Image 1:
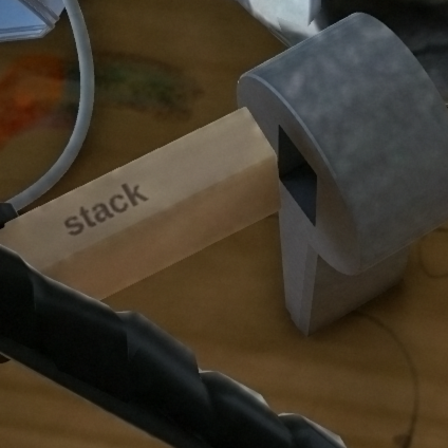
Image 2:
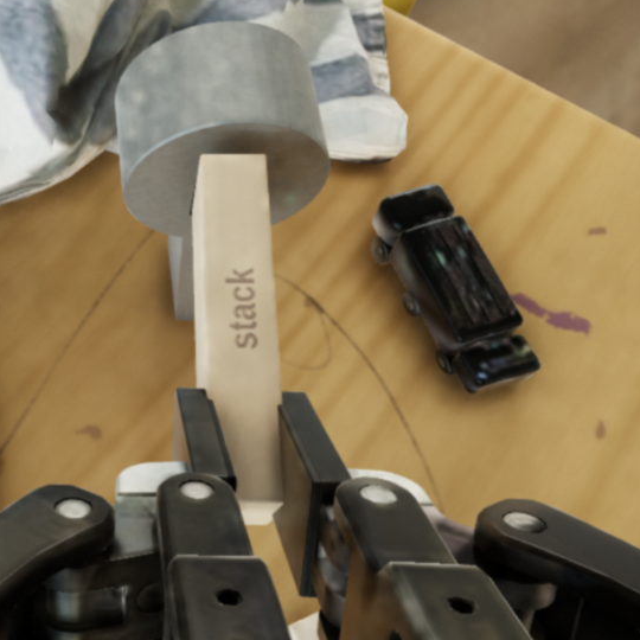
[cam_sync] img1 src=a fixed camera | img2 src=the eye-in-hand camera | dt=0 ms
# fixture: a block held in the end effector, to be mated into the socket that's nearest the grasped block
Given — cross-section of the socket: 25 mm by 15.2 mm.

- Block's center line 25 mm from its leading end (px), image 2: (231,280)
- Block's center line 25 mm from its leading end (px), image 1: (160,209)

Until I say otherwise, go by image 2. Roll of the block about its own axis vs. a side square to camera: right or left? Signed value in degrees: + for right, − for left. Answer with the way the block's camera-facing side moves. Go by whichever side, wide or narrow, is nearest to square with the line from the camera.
7.9
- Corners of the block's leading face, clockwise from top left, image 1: (245,104), (277,155), (283,209), (252,160)
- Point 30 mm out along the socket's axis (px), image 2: (240,295)
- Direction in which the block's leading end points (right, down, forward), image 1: [0.87, -0.44, 0.24]
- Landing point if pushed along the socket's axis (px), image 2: (223,158)
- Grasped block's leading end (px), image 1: (264,157)
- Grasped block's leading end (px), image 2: (226,182)
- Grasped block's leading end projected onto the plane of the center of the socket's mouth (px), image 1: (292,142)
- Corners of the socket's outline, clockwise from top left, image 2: (200,157), (265,154), (247,213), (189,215)

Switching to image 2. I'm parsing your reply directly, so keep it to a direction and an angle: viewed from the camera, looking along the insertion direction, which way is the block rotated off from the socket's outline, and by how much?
counterclockwise 2.0°

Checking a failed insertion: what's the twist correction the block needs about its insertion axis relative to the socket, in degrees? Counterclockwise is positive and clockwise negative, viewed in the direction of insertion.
-2.0°
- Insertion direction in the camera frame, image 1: [0.82, -0.48, 0.31]

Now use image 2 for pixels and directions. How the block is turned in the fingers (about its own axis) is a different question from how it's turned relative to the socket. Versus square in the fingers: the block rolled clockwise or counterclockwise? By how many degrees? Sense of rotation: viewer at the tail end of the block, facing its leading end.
2.0° counterclockwise
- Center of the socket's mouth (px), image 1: (297,176)

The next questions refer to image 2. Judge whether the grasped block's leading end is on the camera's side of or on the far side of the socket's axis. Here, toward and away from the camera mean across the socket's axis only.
Camera's side

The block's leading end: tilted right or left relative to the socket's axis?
Right

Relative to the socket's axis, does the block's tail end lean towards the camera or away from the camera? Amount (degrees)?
1.2° away

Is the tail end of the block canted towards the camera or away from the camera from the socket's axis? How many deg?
1.2° away
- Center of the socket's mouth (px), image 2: (225,187)
